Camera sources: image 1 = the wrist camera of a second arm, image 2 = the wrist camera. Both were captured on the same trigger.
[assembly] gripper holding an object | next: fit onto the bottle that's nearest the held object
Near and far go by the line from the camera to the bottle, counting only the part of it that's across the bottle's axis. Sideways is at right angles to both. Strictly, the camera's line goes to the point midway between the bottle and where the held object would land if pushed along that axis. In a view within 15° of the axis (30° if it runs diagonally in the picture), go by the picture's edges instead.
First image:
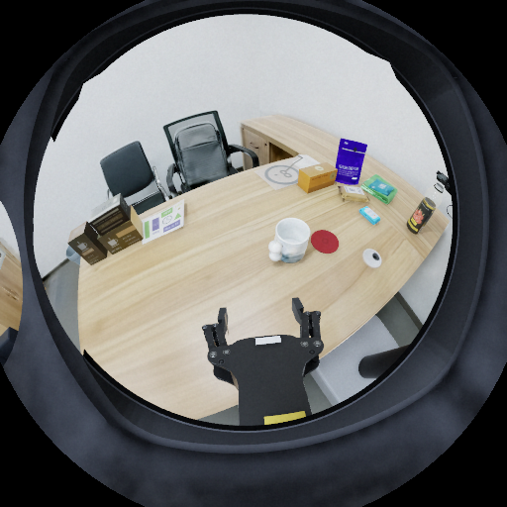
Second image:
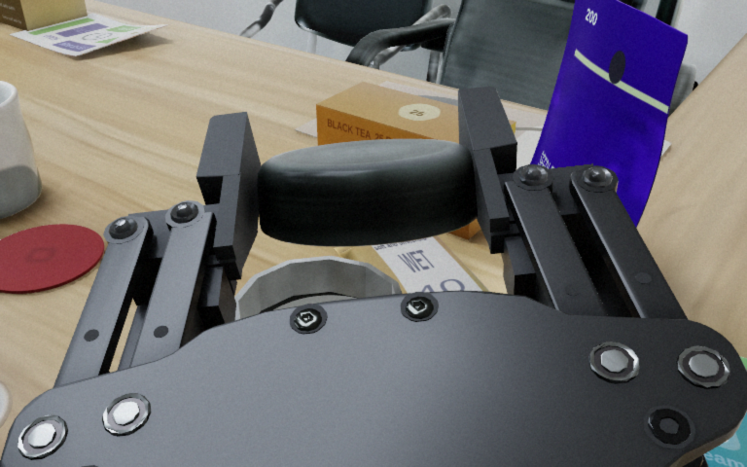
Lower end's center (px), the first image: (441, 180)
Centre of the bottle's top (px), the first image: (440, 185)
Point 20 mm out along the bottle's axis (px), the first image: (442, 181)
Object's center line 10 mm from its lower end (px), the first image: (441, 177)
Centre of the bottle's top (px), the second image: (319, 304)
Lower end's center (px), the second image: (370, 218)
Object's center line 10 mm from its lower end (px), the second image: (366, 166)
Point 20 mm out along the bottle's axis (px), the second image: (314, 219)
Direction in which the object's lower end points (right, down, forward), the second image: [0.07, 0.97, 0.24]
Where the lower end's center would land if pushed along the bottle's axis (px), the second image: (370, 298)
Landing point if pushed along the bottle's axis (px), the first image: (438, 184)
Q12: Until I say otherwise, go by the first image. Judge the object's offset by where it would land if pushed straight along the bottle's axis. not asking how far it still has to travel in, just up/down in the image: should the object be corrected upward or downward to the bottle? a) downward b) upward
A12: a
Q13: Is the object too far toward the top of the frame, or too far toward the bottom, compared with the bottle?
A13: Too far toward the top
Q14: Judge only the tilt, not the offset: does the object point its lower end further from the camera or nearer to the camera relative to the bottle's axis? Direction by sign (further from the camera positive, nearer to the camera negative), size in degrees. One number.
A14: 13
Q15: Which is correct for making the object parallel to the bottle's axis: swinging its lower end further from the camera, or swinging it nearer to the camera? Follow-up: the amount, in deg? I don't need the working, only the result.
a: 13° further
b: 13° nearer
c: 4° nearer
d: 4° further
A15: b
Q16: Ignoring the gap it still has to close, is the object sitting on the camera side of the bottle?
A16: No
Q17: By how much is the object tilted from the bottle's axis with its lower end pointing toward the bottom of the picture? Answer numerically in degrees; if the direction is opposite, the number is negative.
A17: 13
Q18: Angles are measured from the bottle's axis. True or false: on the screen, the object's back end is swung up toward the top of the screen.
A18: True
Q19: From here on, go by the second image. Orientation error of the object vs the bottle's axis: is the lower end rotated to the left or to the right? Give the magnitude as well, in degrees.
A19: Right, 3°
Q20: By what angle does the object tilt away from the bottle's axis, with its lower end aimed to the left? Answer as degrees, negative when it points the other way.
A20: -3
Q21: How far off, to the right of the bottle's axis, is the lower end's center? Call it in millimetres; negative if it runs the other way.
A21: 10.4
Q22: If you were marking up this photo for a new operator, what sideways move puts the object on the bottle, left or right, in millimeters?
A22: Left, 10.4 mm
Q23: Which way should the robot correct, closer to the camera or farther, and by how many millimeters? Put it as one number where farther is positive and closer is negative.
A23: -1.7 mm
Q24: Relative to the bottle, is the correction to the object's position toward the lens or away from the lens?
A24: Toward the lens
